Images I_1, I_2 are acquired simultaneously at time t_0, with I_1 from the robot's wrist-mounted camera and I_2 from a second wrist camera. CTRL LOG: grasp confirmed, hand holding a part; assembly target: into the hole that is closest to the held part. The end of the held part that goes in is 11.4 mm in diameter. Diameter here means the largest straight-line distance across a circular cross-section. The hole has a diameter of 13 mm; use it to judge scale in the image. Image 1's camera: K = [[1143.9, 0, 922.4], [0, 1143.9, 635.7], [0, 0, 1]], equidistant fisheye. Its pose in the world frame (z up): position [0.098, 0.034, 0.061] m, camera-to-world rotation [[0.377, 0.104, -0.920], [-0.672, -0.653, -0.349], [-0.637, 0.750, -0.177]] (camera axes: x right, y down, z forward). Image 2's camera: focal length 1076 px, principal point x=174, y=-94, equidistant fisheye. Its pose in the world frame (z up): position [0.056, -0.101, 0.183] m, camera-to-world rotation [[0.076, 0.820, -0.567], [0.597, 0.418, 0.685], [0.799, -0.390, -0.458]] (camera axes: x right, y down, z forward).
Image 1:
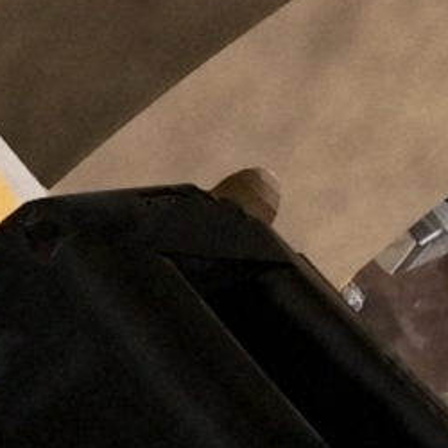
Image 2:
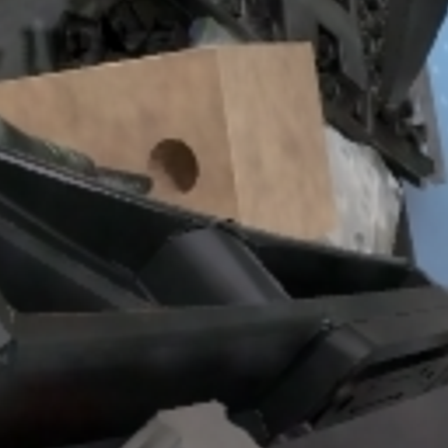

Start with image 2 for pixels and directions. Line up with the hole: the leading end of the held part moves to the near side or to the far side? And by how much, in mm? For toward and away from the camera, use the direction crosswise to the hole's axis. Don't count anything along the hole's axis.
0 mm
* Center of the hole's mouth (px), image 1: x=233, y=219
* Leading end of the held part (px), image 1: x=287, y=268
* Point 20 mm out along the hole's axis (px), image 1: x=341, y=322
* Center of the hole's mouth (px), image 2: x=172, y=168
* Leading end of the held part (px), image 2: x=144, y=184
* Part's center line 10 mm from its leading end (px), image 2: x=116, y=181
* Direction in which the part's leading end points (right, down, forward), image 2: [0.52, 0.29, 0.80]
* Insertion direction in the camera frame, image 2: [0.53, 0.11, 0.84]
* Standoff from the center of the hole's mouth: 12 mm
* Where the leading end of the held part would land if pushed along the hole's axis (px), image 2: x=175, y=178
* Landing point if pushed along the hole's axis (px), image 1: x=225, y=208

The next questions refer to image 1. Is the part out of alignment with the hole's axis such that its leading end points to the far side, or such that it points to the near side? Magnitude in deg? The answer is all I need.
10° to the near side

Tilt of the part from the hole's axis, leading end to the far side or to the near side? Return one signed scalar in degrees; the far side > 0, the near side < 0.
-10

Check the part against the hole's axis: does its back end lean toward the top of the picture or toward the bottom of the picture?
Down

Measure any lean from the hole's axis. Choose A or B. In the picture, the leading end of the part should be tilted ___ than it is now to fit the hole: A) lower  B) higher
A
